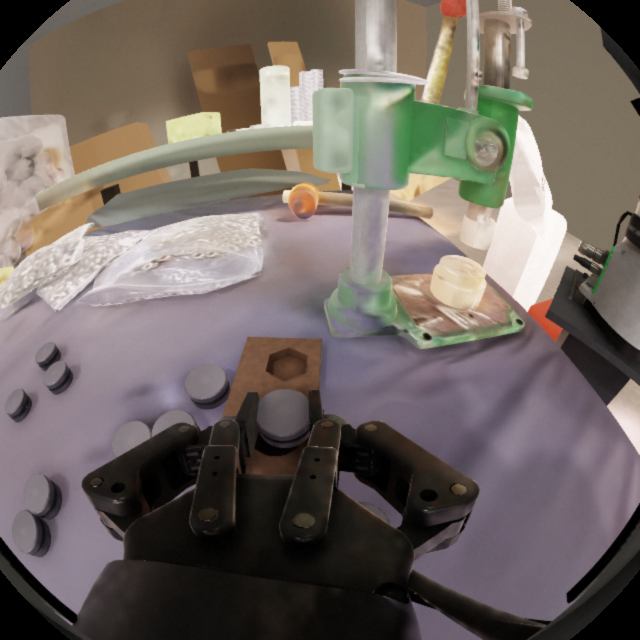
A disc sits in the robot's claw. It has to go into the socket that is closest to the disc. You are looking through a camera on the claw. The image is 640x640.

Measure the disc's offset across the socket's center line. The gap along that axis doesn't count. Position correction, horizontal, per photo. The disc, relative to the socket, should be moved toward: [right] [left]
Left
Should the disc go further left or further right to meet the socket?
left
